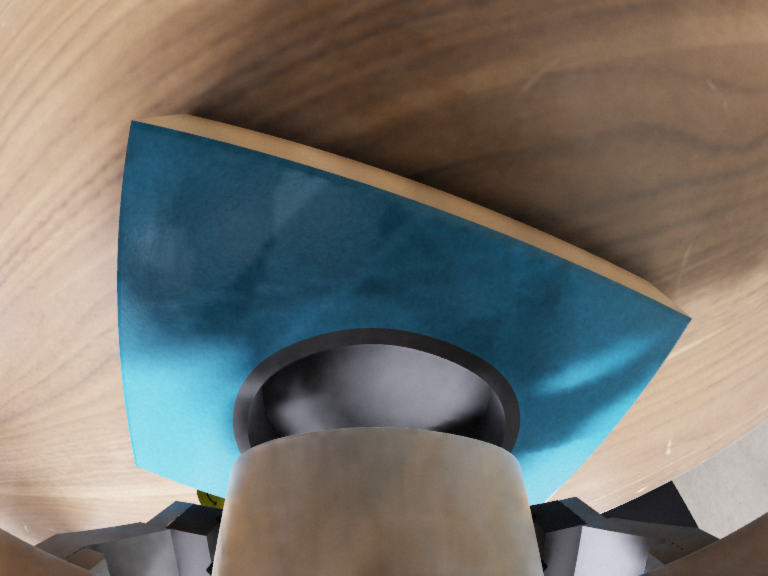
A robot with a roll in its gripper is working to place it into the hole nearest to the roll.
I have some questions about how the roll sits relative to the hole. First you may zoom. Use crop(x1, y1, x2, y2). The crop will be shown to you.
crop(140, 116, 600, 576)
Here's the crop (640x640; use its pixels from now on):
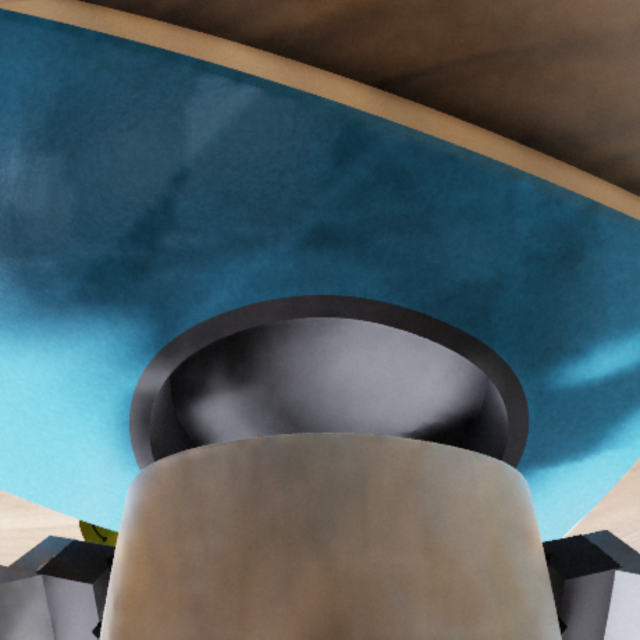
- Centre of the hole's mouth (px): (328, 464)
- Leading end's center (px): (327, 532)
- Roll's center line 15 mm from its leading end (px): (329, 616)
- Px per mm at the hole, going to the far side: 3.3
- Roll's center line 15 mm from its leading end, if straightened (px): (328, 610)
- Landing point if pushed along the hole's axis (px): (327, 461)

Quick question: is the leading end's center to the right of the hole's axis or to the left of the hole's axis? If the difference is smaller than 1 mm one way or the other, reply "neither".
neither

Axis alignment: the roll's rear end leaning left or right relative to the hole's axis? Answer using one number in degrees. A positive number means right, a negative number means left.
1

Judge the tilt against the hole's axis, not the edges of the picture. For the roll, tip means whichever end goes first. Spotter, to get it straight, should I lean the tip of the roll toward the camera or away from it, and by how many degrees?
Away from the camera, 11°
